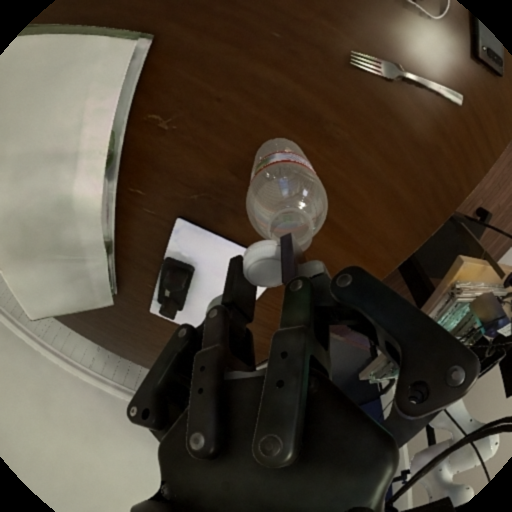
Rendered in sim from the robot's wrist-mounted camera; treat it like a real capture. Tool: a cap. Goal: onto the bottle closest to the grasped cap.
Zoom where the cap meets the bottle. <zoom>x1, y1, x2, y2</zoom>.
<zoom>200, 160, 340, 300</zoom>
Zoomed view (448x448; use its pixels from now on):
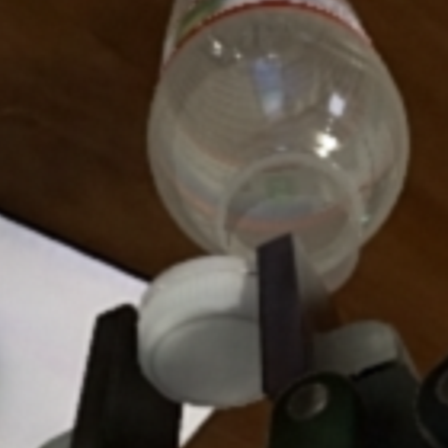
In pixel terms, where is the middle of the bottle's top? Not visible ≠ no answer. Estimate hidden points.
(294, 251)
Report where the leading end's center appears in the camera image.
(216, 314)
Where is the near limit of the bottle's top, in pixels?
(293, 192)
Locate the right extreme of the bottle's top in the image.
(360, 248)
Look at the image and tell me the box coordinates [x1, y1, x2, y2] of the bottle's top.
[227, 192, 360, 304]
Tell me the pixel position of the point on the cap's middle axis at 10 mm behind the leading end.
(219, 355)
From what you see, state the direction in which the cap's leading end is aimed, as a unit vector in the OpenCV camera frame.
[-0.01, -0.71, 0.71]
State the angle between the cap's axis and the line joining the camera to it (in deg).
46 degrees
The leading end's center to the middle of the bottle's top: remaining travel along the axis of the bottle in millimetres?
8.0 mm
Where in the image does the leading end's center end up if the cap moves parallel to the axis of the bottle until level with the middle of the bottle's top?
(216, 288)
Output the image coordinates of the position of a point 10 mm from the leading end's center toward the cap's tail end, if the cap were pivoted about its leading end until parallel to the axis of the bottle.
(215, 351)
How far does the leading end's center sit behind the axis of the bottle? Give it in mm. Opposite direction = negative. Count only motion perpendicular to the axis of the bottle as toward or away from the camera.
7.5
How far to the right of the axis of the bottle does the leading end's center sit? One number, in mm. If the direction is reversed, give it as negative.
-15.0
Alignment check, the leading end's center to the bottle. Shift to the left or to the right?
Right
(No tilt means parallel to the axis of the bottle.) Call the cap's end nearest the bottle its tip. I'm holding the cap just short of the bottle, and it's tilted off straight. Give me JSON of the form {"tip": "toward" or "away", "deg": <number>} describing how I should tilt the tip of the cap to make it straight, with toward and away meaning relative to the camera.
{"tip": "away", "deg": 7}
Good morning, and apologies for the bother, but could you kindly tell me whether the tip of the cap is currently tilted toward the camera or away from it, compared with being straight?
Toward
